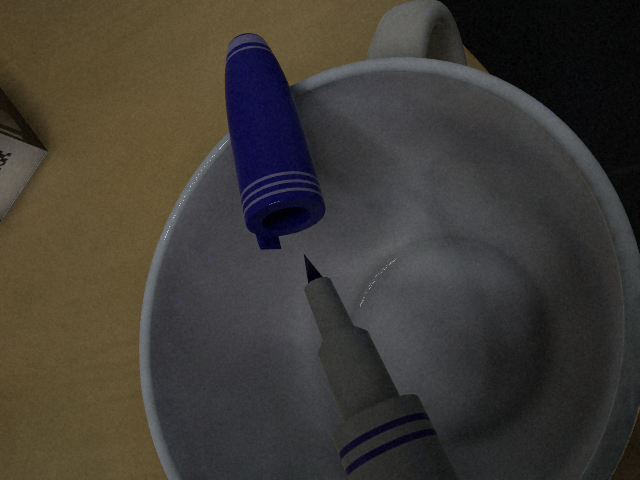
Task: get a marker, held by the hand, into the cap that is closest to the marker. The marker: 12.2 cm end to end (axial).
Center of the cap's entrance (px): [286, 219]
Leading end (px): [303, 253]
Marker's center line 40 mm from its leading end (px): [389, 446]
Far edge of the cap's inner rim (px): [289, 228]
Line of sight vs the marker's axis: 58 degrees
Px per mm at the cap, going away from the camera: 1.9
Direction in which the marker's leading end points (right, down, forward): [-0.36, -0.76, 0.53]
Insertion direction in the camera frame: [-0.23, -0.90, 0.37]
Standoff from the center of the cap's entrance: 0.0113 m
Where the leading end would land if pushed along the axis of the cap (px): [291, 204]
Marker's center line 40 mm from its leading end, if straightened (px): [353, 463]

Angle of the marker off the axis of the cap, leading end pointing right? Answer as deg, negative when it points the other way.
-9

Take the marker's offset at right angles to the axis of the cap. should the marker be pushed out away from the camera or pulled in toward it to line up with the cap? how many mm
pushed out away from the camera, 6.4 mm

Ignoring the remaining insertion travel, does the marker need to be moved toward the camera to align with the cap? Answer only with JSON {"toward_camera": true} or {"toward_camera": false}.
{"toward_camera": false}

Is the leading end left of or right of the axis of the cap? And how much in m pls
Right, 0.0018 m

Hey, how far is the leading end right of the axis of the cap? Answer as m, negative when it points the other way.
+0.0018

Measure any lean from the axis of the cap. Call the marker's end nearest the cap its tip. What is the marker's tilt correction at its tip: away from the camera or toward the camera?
The tip needs 11° toward the camera.

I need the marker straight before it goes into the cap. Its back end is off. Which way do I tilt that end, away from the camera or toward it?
Away from the camera.
